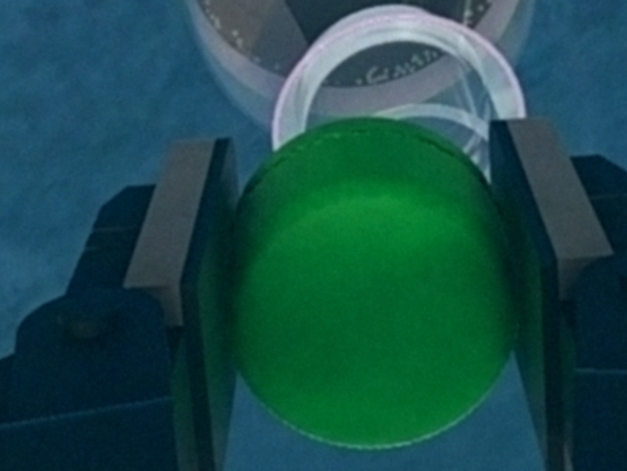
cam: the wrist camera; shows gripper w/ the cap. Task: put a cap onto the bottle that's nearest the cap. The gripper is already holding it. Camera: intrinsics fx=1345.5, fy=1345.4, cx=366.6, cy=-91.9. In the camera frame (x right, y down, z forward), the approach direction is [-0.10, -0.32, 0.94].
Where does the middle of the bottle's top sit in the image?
(417, 198)

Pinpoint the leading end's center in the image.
(367, 245)

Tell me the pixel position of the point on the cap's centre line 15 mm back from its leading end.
(372, 314)

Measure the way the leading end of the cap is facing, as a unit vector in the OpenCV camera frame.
[-0.03, -0.22, 0.97]

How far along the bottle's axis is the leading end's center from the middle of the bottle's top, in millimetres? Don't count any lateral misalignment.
9.0 mm

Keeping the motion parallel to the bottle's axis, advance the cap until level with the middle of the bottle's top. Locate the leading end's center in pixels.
(359, 202)

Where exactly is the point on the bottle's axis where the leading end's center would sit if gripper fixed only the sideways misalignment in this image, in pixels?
(428, 240)

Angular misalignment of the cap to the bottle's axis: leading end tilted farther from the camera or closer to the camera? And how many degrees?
farther, 7°

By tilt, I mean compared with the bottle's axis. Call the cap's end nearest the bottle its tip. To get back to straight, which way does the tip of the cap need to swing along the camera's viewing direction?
Toward the camera

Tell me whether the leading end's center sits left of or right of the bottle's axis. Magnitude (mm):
left, 6.7 mm

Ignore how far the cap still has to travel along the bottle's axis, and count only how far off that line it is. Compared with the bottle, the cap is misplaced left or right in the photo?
Left
